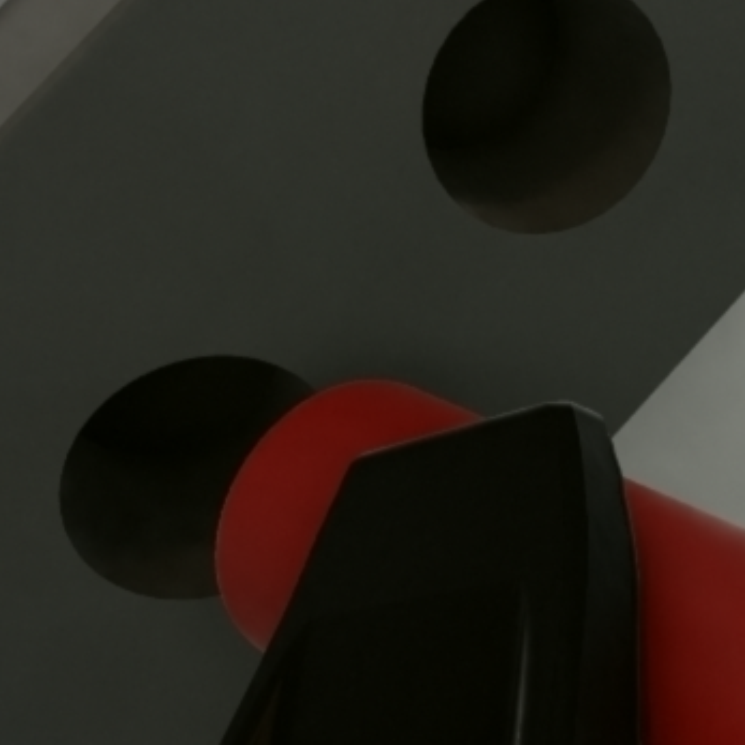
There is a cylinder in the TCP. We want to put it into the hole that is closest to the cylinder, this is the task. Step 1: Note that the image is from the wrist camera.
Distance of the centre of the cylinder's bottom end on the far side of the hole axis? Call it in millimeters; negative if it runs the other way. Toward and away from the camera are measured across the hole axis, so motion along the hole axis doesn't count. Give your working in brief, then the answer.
Leading end at [343, 517], hole at [207, 480]
Gap along the axis ≈ 18.1 mm
Pushed straight in, it lands at [300, 428]
Its miss has a component of 12.0 px nearer to the camera
Scale that way ≈ 8.28 px/mm
Offset = 12.0 / 8.28 = 1.4 mm
=> -1.4
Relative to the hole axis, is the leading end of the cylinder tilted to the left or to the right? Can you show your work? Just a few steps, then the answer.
Leading end at [343, 517]
30 mm back along its center line: [553, 637]
If it were straight, that would be at [443, 722]
The difference has a component of 136.0 px to the right
At about 13.37 px/mm, that's 136.0 / 13.37 = 10.2 mm
Its tail end leans asin(10.2 / 30) = 20° that way, so its leading end points to the left
=> Left
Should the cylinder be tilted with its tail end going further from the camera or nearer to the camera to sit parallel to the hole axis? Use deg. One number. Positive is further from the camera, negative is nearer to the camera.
2
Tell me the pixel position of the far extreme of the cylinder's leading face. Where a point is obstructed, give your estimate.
[386, 625]
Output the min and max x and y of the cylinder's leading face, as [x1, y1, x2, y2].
[209, 376, 459, 656]
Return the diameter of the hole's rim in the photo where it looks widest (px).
292
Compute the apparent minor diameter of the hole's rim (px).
235
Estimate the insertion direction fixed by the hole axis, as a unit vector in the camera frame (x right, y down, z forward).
[-0.43, -0.33, 0.84]
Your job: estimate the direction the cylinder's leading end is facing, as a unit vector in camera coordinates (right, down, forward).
[-0.70, -0.17, 0.70]
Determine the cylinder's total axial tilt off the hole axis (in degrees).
20
